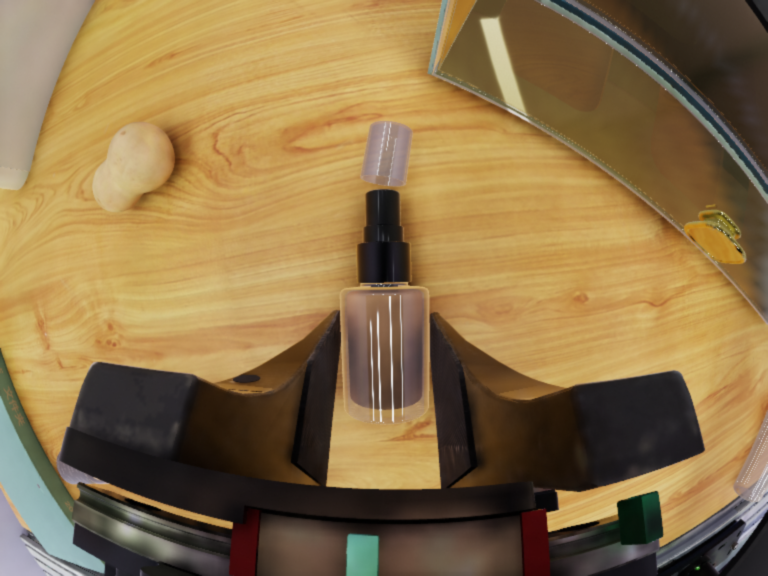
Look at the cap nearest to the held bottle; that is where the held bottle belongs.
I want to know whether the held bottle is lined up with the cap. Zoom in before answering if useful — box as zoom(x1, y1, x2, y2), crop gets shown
zoom(300, 160, 470, 330)
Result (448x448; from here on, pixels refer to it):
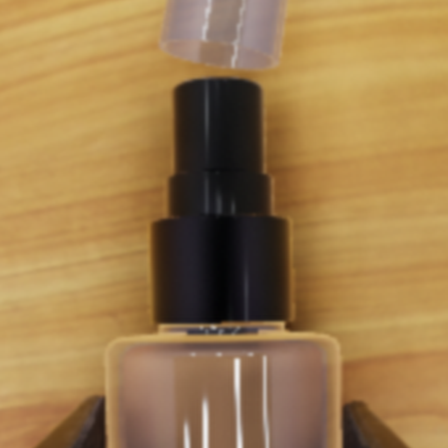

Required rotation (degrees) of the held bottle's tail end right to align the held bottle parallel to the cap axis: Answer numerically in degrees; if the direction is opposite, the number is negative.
-10

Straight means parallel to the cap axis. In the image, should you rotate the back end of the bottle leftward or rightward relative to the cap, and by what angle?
Leftward, 10°

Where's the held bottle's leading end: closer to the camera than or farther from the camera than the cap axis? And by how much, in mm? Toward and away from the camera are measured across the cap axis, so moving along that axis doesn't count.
0.5 mm farther

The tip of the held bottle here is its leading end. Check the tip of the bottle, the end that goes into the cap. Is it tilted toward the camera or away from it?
Away from it

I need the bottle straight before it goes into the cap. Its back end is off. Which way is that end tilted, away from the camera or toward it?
Toward the camera.

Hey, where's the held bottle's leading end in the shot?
[217, 86]

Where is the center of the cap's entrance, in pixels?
[218, 55]

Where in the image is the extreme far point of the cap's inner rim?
[216, 65]

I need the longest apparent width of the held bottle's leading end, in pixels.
93

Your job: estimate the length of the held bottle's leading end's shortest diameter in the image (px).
22

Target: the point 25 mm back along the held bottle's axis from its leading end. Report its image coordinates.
[220, 242]

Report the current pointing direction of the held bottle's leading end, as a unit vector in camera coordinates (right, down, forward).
[-0.02, -1.00, -0.03]

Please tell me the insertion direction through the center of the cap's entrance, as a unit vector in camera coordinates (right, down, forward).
[0.15, -0.98, -0.10]

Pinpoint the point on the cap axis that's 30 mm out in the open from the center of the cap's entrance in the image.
[189, 240]

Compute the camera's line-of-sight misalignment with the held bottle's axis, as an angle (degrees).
76

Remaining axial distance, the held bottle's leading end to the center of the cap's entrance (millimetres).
5.1 mm

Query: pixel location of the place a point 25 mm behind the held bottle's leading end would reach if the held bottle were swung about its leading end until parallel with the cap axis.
[193, 241]

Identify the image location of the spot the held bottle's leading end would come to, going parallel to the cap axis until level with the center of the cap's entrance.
[222, 56]
